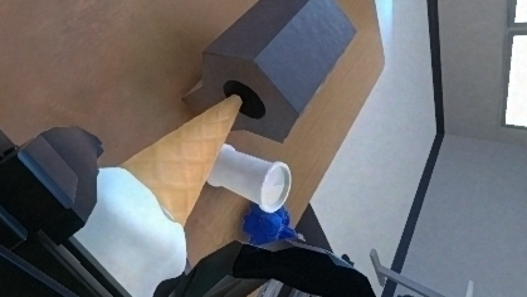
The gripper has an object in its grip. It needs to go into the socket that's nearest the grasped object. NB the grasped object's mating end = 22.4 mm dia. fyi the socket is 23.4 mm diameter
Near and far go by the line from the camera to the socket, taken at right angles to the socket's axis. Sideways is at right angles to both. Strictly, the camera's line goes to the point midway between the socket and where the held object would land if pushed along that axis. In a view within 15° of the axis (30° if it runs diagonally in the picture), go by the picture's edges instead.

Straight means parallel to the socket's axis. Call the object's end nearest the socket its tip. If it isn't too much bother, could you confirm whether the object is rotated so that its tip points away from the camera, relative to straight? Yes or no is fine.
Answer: Yes

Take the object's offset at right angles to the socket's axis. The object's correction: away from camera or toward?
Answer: Away from the camera.

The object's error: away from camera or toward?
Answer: Toward the camera.

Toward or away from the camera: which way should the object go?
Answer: Away from the camera

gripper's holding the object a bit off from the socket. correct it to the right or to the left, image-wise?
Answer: to the right

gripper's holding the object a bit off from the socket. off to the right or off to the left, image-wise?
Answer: to the left
